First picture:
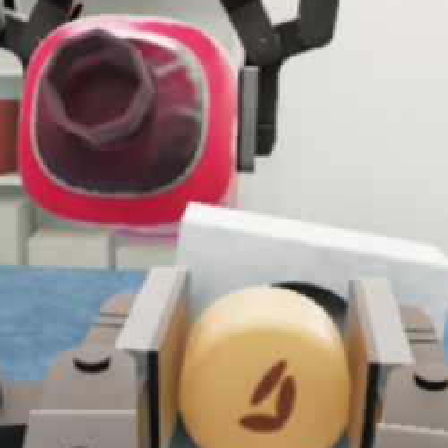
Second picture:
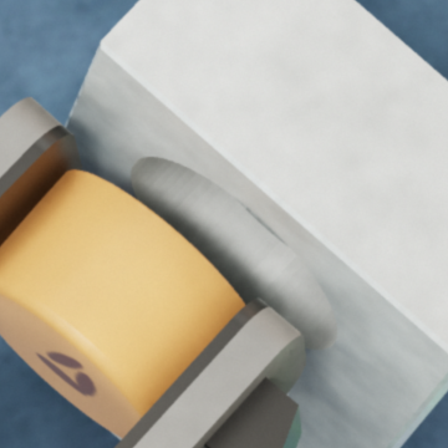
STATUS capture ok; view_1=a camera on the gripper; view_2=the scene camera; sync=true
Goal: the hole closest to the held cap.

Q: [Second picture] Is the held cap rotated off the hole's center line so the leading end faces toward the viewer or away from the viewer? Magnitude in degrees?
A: toward, 5 degrees
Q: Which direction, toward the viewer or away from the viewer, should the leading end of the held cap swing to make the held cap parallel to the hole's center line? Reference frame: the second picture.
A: away
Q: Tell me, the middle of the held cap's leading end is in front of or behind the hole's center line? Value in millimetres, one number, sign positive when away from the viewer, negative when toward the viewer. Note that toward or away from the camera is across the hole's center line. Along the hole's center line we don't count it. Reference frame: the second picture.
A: 0
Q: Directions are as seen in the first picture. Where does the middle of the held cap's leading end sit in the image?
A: x=264, y=361
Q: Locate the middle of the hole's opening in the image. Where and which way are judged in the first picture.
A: x=292, y=360
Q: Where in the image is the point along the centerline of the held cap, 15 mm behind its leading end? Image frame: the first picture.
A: x=265, y=396
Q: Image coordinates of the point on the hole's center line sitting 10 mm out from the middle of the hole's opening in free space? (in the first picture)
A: x=294, y=377
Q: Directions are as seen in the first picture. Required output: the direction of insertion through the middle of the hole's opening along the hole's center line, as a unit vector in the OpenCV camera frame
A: [-0.02, -0.17, 0.99]
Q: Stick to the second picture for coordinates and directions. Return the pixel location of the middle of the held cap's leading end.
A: x=162, y=257
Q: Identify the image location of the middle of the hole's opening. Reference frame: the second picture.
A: x=233, y=254
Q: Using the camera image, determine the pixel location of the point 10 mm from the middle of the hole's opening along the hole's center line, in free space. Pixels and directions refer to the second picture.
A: x=178, y=313
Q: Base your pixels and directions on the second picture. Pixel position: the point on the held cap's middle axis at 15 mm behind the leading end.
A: x=79, y=350
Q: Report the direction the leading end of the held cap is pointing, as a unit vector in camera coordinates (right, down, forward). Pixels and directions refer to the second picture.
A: [0.65, -0.73, 0.20]
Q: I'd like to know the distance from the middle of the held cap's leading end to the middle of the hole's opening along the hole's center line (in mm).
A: 6 mm
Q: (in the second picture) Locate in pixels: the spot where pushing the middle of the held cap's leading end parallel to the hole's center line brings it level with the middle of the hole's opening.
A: x=197, y=219
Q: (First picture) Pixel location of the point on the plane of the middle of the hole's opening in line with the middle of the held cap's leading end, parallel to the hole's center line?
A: x=263, y=351
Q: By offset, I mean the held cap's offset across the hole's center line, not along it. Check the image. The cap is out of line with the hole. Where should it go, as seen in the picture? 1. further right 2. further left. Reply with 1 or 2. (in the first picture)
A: 1
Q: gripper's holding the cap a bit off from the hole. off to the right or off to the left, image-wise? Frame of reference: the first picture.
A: to the left
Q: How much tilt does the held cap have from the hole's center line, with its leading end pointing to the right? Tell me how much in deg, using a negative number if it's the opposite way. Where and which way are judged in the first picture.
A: 1
